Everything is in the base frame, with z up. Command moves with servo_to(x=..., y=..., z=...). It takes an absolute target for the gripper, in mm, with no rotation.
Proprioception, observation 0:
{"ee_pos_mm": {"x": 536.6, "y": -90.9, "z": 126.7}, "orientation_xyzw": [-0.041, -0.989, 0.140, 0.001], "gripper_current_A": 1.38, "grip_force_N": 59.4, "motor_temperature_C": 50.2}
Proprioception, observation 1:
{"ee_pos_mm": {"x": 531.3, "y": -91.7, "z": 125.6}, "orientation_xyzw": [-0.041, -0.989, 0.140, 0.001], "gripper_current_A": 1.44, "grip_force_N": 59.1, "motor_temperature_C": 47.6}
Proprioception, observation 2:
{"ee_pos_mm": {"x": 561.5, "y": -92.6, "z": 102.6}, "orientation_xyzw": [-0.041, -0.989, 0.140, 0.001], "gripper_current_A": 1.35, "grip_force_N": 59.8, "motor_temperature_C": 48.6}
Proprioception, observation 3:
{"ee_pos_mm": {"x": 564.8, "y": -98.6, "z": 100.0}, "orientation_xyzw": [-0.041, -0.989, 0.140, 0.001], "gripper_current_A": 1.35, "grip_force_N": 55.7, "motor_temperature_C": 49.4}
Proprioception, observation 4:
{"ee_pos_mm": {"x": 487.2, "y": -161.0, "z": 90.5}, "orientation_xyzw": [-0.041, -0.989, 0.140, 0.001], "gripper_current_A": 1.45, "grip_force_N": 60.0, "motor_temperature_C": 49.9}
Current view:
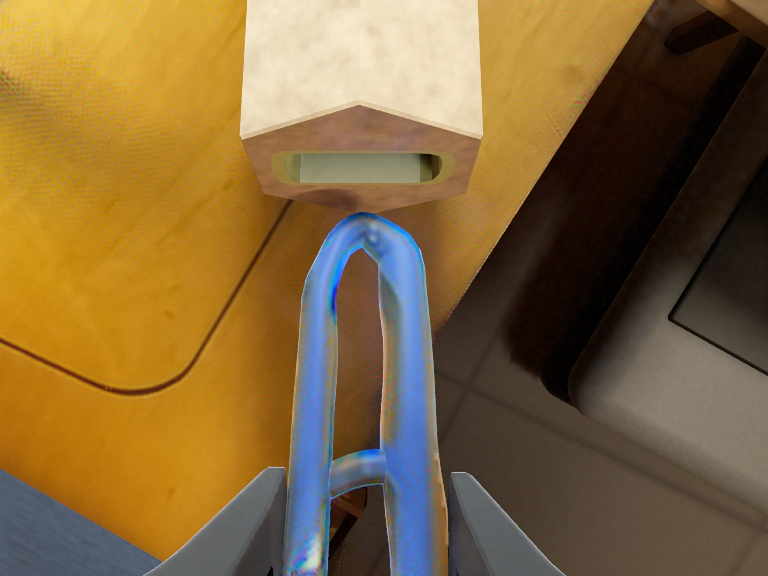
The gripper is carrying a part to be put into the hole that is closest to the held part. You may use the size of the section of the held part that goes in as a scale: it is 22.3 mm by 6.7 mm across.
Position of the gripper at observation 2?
{"x": 561.5, "y": -92.6, "z": 102.6}
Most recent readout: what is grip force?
60.0 N
